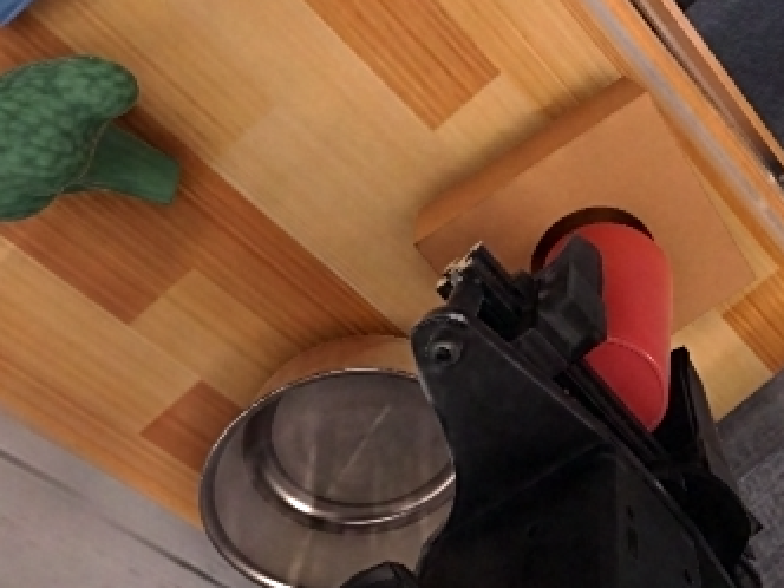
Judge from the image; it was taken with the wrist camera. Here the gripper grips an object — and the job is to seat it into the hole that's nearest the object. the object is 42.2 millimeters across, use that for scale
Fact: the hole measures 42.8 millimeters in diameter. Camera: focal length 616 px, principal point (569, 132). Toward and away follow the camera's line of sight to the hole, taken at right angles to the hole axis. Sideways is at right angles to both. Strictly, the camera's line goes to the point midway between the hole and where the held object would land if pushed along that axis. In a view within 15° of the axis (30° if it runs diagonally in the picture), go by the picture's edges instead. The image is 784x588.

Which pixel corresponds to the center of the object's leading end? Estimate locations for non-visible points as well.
(606, 282)

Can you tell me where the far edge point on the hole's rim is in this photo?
(618, 317)

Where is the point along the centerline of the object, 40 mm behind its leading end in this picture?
(602, 361)

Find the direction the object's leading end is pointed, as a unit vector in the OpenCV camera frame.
[0.09, -0.28, 0.96]

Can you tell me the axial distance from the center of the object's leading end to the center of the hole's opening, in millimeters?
5.8 mm

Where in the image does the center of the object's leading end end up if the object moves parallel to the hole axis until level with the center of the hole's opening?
(602, 273)

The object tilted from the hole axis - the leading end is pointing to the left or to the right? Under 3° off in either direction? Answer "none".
right

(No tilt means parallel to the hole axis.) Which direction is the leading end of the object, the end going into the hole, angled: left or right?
right

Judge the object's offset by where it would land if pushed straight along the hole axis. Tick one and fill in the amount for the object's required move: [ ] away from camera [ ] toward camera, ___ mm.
Toward camera, 3.5 mm

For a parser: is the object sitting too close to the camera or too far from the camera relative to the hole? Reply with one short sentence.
It is too far from the camera.

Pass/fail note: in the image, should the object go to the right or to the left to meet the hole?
To the left

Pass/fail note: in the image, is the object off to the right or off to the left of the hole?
Off to the right

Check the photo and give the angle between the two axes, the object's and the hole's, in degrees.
15°
